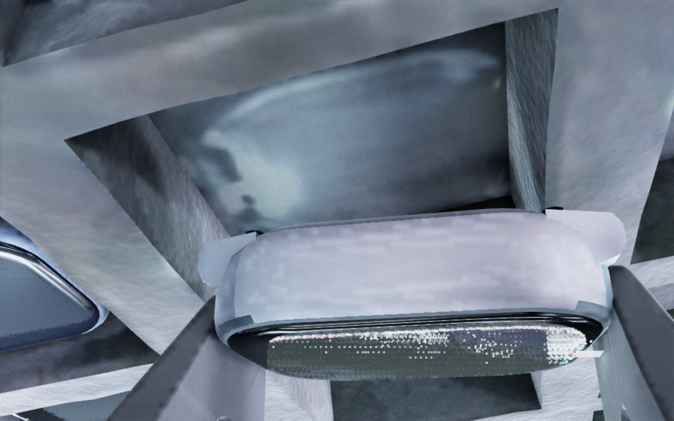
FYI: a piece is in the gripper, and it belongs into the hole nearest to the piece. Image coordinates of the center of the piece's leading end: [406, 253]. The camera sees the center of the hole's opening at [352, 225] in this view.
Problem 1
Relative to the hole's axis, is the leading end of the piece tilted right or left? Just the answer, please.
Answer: Right
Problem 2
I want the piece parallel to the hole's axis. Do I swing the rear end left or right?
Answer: Right
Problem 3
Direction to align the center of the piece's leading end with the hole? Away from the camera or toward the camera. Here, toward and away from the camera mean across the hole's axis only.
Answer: Away
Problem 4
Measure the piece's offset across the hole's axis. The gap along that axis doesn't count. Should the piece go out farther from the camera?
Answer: Yes
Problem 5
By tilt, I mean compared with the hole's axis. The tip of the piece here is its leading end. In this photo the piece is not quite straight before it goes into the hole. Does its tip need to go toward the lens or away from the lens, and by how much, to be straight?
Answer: Away from the lens, 14°
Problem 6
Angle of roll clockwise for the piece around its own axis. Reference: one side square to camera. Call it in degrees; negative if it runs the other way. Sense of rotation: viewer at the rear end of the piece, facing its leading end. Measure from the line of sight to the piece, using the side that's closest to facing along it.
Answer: -4
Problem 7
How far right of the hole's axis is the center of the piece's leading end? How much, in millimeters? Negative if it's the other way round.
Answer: 7.0
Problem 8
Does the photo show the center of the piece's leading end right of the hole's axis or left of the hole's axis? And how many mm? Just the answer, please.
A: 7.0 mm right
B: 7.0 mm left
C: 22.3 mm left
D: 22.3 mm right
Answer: A
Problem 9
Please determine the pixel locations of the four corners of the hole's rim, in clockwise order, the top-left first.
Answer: [56, 134], [559, 3], [542, 284], [241, 344]
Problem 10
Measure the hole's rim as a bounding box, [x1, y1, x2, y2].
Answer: [56, 3, 559, 344]
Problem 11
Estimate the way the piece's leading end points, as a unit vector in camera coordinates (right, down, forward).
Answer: [0.00, -0.91, 0.41]
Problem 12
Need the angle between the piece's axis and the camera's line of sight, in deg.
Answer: 70°
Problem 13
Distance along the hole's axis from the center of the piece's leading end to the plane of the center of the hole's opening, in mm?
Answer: 8.6 mm
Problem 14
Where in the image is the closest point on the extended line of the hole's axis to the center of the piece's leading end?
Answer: [358, 274]
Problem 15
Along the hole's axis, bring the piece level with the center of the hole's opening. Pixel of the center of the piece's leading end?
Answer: [396, 204]
